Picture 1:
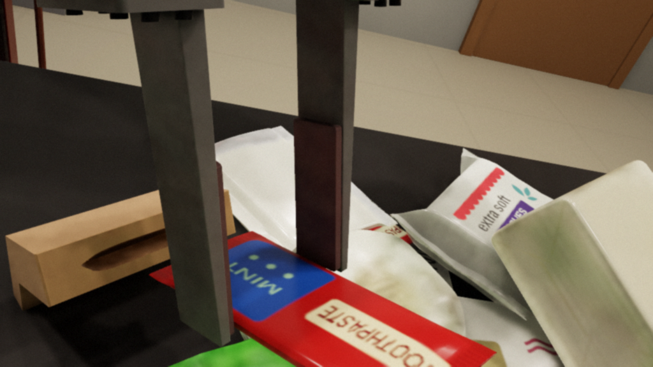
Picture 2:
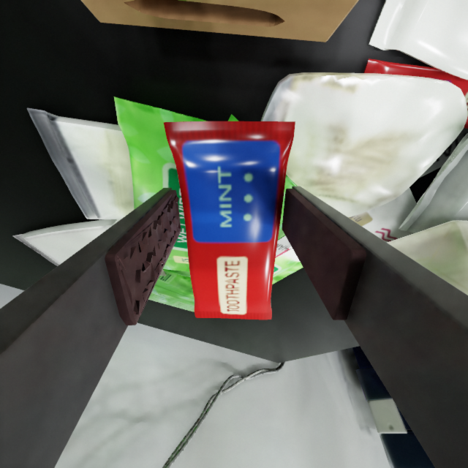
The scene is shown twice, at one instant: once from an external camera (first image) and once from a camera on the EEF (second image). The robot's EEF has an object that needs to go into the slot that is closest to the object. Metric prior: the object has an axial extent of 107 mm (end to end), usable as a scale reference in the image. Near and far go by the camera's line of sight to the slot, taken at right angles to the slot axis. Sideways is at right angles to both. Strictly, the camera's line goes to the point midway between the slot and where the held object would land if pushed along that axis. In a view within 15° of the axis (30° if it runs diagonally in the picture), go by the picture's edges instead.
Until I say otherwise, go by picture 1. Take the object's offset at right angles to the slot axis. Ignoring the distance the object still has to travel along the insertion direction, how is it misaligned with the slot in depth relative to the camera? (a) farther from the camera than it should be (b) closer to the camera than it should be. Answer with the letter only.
a
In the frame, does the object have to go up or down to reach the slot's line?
It has to go down in the frame.
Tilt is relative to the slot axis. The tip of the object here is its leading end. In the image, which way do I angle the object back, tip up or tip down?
Tip down
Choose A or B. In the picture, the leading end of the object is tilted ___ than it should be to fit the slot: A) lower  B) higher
B
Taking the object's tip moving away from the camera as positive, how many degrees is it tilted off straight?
-11°
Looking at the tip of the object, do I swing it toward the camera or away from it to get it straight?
Away
